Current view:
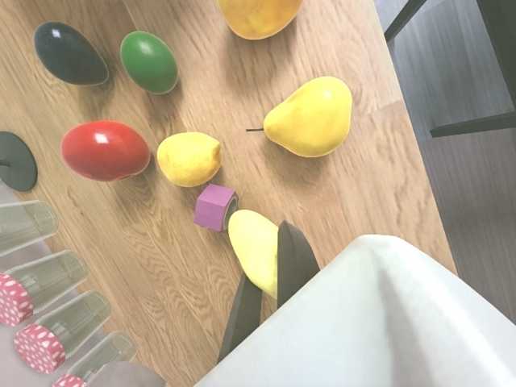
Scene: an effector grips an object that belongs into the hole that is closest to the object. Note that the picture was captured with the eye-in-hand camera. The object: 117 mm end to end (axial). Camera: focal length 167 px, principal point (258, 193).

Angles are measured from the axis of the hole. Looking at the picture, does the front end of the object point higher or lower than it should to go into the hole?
higher
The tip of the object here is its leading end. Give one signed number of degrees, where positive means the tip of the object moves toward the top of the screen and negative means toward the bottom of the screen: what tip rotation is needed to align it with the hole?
-30
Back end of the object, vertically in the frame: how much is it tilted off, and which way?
30°, down
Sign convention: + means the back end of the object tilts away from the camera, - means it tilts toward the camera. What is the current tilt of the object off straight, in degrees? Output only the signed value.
-13
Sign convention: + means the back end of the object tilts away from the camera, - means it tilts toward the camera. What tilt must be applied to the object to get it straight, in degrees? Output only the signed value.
+13
